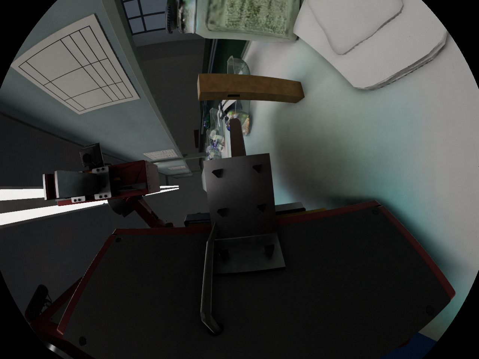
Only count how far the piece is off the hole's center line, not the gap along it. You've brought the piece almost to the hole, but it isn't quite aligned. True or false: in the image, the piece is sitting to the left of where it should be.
True
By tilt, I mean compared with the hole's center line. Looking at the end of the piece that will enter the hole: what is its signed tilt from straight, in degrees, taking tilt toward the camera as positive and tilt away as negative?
17°
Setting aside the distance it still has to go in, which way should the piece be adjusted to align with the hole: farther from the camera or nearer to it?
Nearer
